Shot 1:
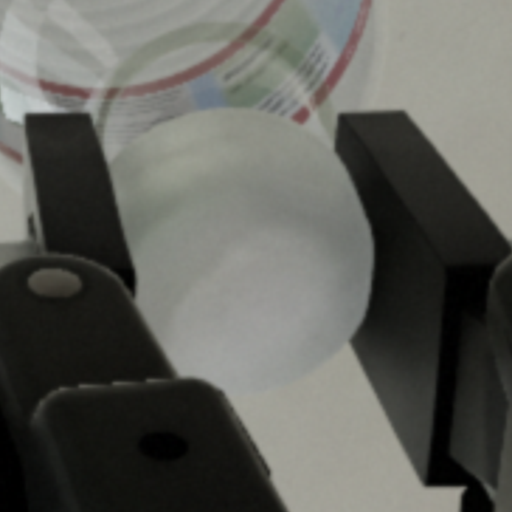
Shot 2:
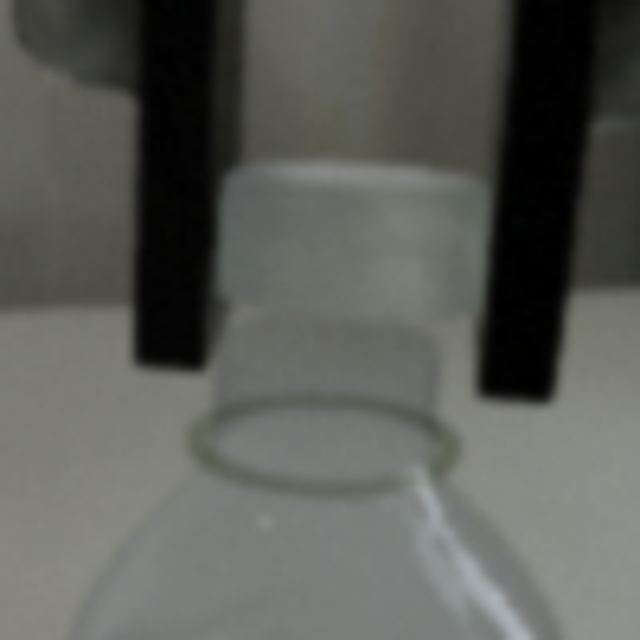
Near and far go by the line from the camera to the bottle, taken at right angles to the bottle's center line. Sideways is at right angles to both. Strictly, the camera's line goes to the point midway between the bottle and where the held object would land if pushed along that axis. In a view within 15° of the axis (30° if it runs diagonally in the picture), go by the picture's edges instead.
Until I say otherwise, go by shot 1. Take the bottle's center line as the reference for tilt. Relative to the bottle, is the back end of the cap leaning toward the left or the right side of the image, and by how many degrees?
Toward the left side, 2.8 degrees
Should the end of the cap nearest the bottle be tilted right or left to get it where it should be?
left
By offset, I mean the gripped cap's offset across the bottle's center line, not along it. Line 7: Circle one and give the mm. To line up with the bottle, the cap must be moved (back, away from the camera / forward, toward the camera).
Forward, toward the camera, 1.6 mm
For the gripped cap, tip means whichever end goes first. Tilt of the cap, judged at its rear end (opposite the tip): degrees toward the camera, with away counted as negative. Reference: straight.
-3.6°
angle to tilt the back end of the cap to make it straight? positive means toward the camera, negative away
+3.6°
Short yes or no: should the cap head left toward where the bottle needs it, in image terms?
No
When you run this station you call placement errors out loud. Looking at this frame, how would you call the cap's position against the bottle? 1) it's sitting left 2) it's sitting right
1
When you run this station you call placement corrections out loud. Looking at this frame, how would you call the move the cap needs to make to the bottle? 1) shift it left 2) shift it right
2
